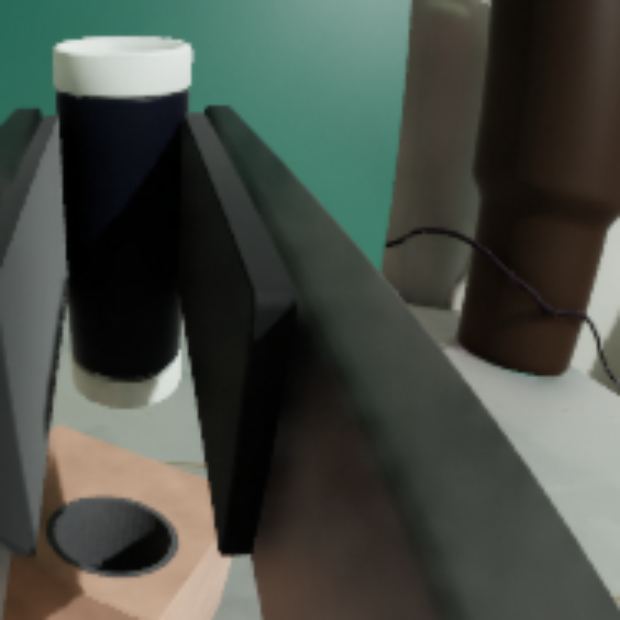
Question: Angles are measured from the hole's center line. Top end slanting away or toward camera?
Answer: toward
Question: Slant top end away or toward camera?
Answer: away
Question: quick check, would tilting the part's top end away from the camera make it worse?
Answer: no
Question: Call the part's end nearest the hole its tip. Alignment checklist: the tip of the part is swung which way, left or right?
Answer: right
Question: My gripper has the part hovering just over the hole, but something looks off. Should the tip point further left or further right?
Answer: Further left.
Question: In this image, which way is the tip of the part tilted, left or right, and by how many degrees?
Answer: Right, 6.4 degrees
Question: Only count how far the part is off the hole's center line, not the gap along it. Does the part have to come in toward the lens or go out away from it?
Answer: in
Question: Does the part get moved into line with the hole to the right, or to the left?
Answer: right
